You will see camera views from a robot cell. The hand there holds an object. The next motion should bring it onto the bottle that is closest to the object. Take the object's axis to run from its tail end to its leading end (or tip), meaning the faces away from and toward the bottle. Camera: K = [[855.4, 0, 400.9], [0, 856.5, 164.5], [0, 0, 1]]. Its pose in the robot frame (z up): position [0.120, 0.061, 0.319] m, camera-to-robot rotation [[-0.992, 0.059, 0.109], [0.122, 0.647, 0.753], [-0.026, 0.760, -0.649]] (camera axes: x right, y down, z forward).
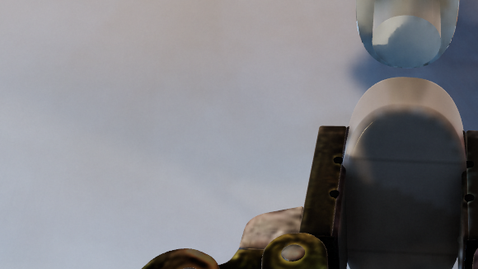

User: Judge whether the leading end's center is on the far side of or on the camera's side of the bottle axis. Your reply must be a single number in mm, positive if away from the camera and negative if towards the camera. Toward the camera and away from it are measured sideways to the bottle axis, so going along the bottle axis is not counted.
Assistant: 3.5
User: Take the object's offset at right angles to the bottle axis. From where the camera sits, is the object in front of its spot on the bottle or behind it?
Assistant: behind
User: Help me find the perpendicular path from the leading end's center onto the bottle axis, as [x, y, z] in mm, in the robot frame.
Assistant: [-0.1, -3.5, 0.0]
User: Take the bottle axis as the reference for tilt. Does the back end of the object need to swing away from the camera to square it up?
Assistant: Yes
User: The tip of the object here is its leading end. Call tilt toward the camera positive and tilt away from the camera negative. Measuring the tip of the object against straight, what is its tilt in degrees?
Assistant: -27°
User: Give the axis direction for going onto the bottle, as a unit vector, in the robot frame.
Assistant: [0.00, 0.00, -1.00]
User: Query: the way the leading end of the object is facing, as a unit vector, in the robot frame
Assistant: [0.06, 0.46, -0.89]
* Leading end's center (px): [404, 170]
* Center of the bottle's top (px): [406, 42]
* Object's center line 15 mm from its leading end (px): [402, 196]
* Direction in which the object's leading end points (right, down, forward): [0.02, -0.38, 0.93]
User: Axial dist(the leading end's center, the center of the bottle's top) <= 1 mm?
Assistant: No
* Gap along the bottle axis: 40.9 mm
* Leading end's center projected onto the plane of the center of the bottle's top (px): [407, 52]
